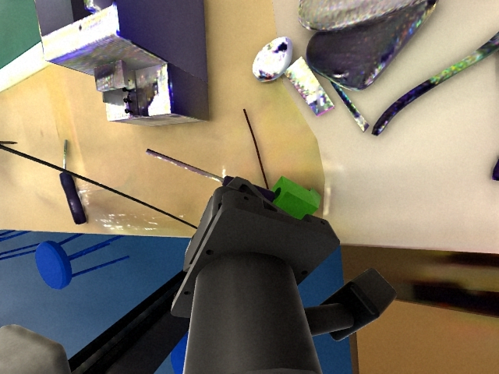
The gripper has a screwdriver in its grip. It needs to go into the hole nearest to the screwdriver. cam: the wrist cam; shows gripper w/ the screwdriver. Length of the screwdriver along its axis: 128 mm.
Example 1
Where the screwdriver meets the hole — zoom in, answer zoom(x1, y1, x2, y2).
zoom(200, 140, 300, 240)
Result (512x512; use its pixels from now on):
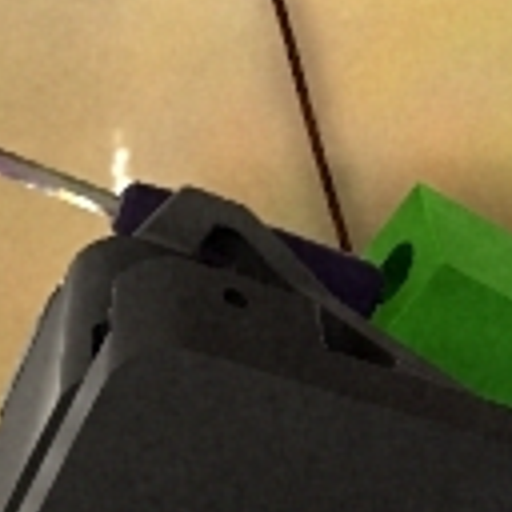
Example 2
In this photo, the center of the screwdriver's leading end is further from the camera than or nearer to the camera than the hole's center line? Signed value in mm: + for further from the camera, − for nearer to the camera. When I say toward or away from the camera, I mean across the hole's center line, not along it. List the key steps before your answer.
Leading end at [375, 296], hole at [393, 272]
Gap along the axis ≈ 1.6 mm
Pushed straight in, it lands at [381, 299]
Its miss has a component of 2.2 px nearer to the camera
Scale that way ≈ 1.91 px/mm
Offset = 2.2 / 1.91 = 1.2 mm
Final answer: -1.2
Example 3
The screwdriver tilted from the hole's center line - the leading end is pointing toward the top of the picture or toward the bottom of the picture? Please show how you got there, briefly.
Leading end at [375, 296]
50 mm back along its center line: [147, 214]
If it were straight, that would be at [160, 184]
The difference has a component of 32.4 px toward the bottom of the picture
At about 5.2 px/mm, that's 32.4 / 5.2 = 6.2 mm
Its rear end leans asin(6.2 / 50) = 7° that way, so its leading end points toward the top of the picture
Final answer: Up
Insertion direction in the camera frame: [0.86, 0.44, 0.26]
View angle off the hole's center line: 67 deg
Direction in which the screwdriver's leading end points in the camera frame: [0.91, 0.33, 0.27]
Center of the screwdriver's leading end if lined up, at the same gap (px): [387, 268]
